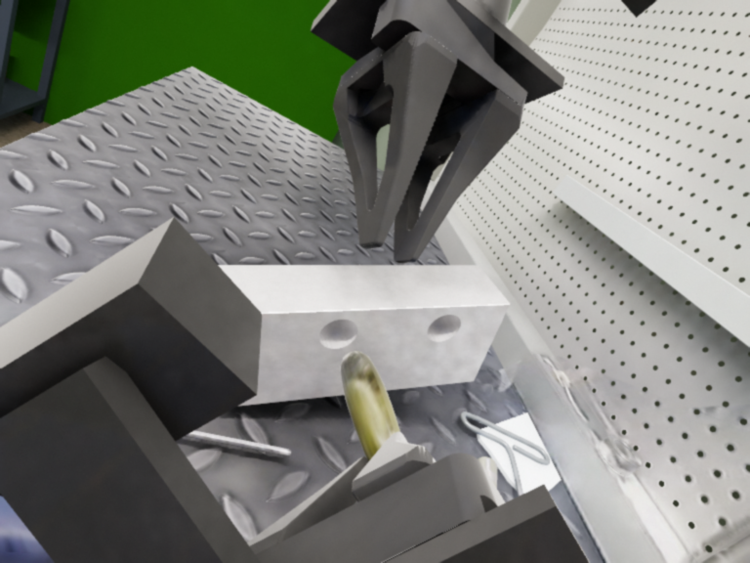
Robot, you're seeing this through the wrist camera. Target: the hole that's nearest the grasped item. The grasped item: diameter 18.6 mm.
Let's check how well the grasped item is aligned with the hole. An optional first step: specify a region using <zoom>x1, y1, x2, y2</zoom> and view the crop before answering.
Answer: <zoom>250, 310, 430, 490</zoom>
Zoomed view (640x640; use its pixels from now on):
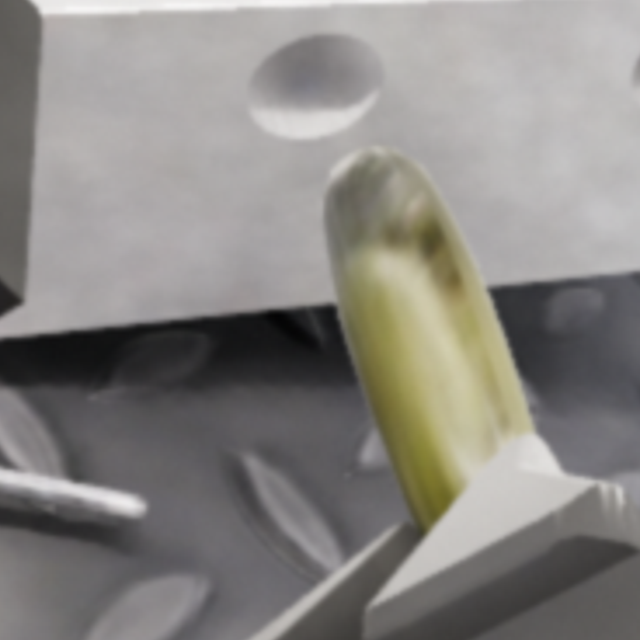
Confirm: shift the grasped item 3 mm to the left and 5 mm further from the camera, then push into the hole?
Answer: No. That move goes the wrong way. Swing the grasped item's back end 9° nearer to the camera, pivoting on its leading end. Shift the grasped item 3 mm to the left and 5 mm nearer to the camera. Then guide it straight in.
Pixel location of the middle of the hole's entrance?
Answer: x=316, y=87
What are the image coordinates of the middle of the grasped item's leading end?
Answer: x=366, y=168
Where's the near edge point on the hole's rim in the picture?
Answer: x=299, y=38
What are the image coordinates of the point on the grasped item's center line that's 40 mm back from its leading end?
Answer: x=462, y=441
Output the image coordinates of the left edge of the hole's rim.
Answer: x=248, y=111
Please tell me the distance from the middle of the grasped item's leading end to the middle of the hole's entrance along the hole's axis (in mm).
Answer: 13 mm
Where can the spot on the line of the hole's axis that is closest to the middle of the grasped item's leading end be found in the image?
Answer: x=337, y=151
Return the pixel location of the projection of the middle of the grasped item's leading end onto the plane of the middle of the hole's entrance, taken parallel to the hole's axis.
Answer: x=343, y=104
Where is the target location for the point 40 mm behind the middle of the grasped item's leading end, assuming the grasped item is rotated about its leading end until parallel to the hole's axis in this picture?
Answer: x=452, y=417
